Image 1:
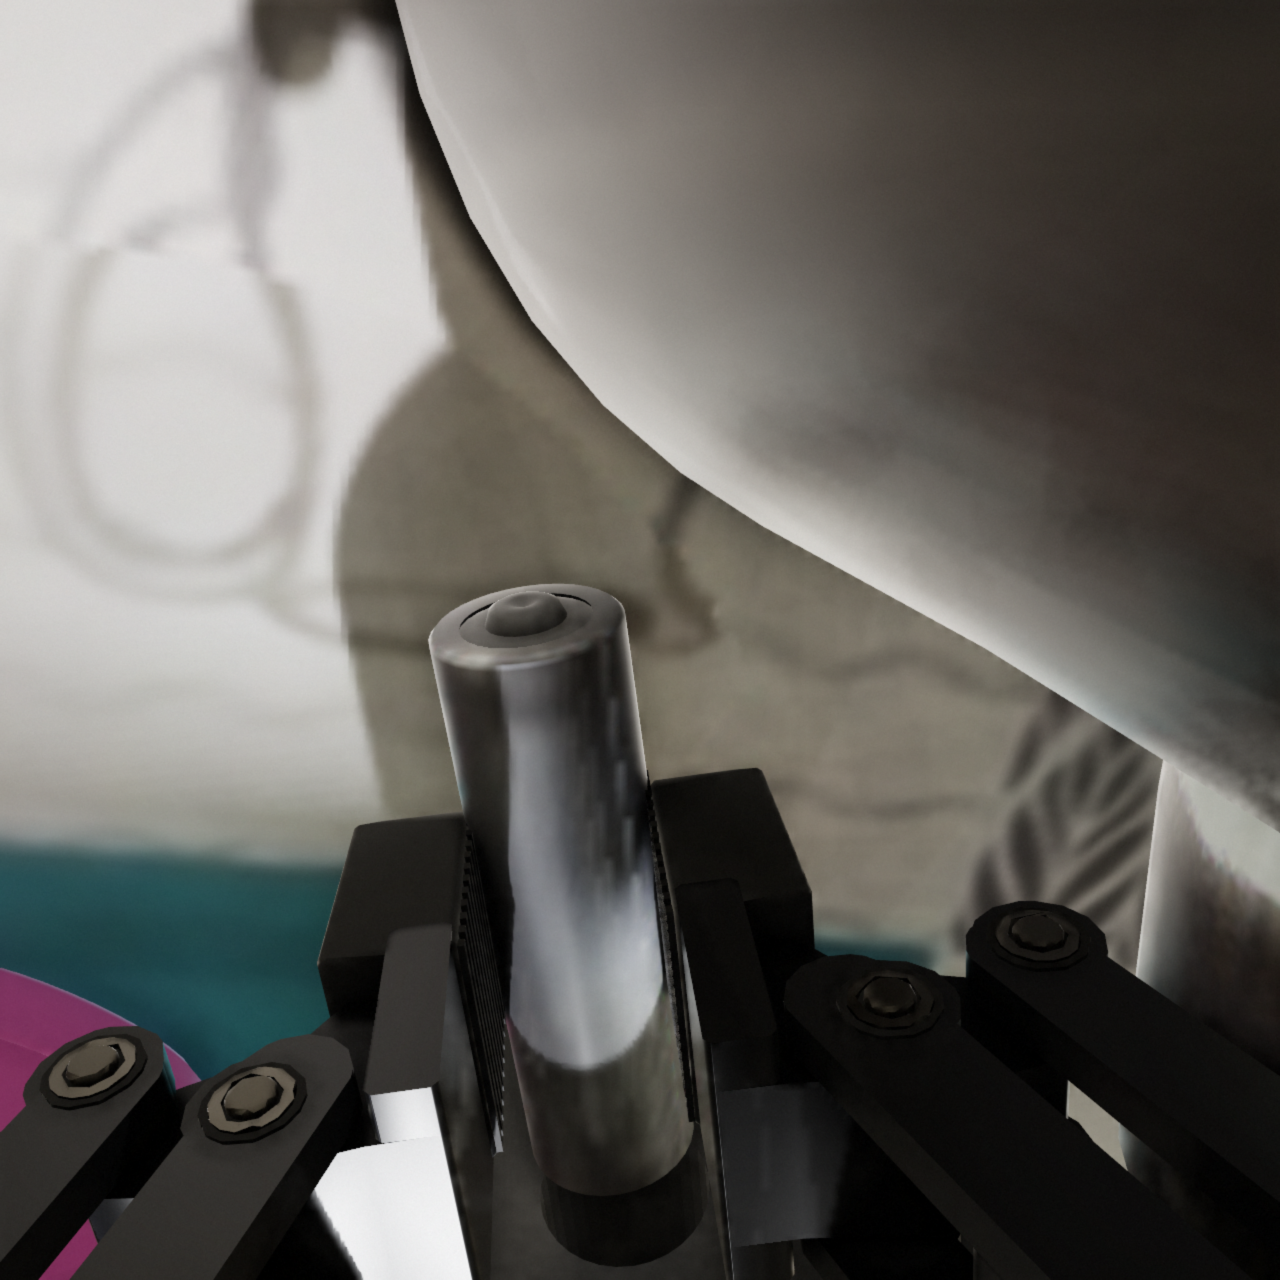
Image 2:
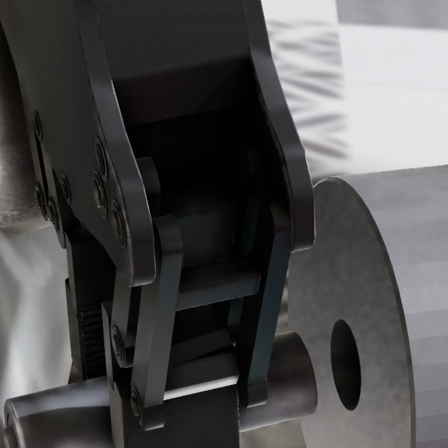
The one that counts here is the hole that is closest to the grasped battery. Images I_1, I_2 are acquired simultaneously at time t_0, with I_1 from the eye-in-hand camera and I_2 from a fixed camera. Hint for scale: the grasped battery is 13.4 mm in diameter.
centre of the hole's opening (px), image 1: [624, 1187]
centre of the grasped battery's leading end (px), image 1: [613, 1134]
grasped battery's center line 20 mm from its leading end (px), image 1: [580, 938]
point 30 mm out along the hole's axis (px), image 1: [590, 927]
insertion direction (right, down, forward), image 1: [0.08, 0.86, 0.51]
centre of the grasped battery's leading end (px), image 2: [304, 371]
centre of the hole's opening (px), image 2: [345, 365]
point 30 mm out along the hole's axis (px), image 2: [161, 388]
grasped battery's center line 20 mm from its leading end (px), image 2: [182, 401]
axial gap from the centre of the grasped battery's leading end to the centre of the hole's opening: 6.9 mm
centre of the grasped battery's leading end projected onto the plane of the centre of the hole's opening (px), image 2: [346, 366]
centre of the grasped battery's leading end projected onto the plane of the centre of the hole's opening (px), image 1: [620, 1188]
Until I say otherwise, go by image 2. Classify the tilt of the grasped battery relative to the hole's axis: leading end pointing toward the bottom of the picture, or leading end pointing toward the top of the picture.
up
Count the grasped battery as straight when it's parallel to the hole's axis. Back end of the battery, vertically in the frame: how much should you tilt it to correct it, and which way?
6°, up
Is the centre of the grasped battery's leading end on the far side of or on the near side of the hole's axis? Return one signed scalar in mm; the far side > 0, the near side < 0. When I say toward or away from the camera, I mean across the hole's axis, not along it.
-0.3
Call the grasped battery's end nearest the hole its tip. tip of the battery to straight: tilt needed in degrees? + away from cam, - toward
+3°
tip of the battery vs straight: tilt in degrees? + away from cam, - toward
-3°
